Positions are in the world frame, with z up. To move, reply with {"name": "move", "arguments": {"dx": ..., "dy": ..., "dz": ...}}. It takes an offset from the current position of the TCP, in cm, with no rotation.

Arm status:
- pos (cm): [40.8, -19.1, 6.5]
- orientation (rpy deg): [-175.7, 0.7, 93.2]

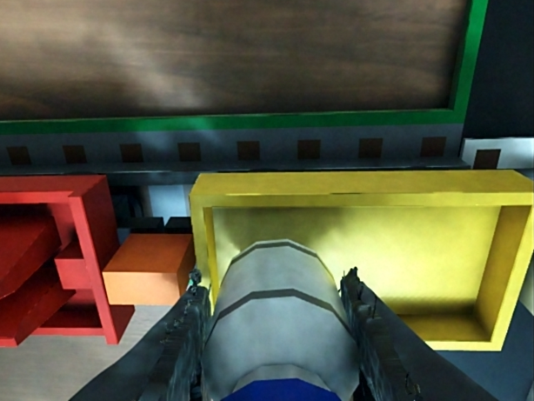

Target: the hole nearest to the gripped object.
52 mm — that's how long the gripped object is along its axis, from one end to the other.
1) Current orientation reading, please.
[-175.7, 0.7, 93.2]
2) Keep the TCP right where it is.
{"name": "move", "arguments": {"dx": 0.0, "dy": 0.0, "dz": 0.0}}
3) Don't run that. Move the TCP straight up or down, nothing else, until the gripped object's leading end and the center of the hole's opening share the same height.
{"name": "move", "arguments": {"dx": 0.0, "dy": 0.0, "dz": -0.5}}
